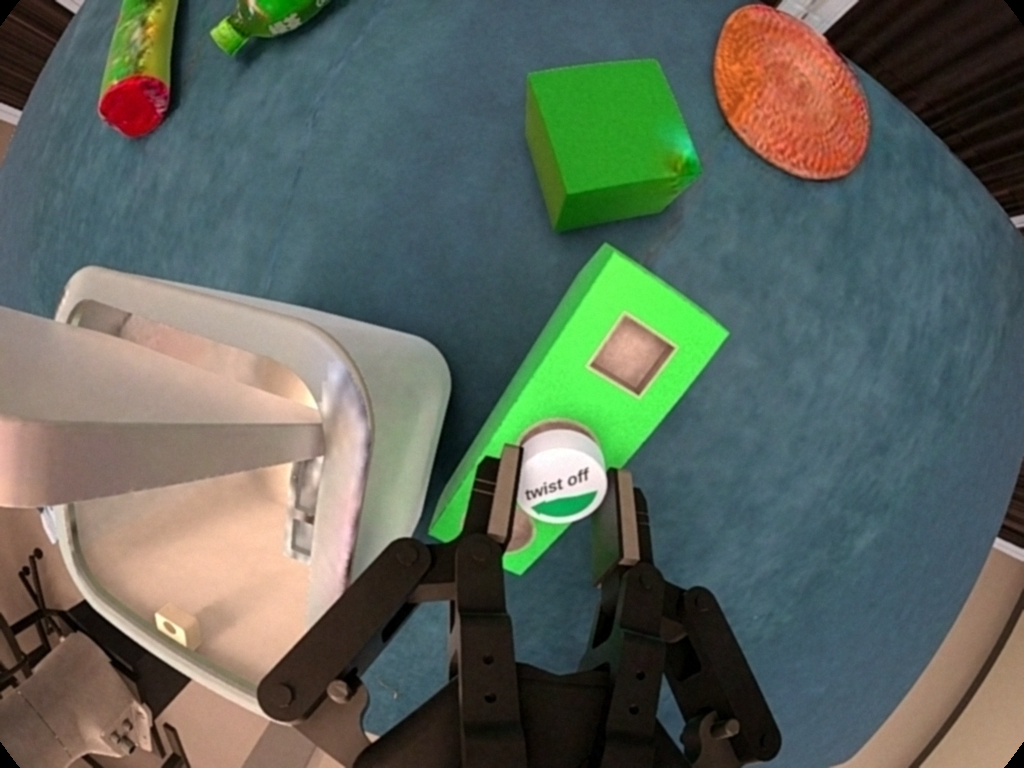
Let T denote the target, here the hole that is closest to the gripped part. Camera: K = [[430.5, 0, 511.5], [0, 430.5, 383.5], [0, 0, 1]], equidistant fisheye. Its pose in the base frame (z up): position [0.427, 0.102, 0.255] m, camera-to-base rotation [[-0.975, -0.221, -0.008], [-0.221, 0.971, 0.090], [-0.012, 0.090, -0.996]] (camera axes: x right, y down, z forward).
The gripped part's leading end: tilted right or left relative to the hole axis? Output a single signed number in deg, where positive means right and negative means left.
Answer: -3
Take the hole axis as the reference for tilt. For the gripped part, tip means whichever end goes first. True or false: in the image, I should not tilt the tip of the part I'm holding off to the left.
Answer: True
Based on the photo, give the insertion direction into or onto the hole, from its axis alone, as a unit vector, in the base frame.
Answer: [0.00, -0.36, -0.93]
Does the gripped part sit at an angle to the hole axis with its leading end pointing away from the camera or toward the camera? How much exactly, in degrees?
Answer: Away, 2°
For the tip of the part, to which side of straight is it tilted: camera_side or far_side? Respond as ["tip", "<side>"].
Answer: ["tip", "far_side"]
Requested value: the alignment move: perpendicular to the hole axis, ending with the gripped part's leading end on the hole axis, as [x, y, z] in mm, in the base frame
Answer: [-2.8, 12.0, -4.6]
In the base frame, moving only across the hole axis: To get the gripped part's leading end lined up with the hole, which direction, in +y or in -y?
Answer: +y
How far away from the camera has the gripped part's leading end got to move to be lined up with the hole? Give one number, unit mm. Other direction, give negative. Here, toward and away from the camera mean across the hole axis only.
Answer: 13.1
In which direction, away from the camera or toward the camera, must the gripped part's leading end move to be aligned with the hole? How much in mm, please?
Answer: Away, 13.1 mm
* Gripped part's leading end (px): (559, 468)
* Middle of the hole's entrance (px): (557, 455)
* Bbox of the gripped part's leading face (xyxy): [513, 429, 604, 503]
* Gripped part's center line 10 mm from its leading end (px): (560, 485)
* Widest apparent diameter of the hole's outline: 80 px
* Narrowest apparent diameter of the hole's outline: 65 px
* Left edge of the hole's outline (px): (517, 455)
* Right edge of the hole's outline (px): (597, 455)
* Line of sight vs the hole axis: 35°
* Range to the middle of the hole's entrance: 18.6 cm
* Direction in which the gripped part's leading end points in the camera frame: [0.05, -0.40, 0.92]
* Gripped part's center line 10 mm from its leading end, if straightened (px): (559, 486)
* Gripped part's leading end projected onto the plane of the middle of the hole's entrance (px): (558, 429)
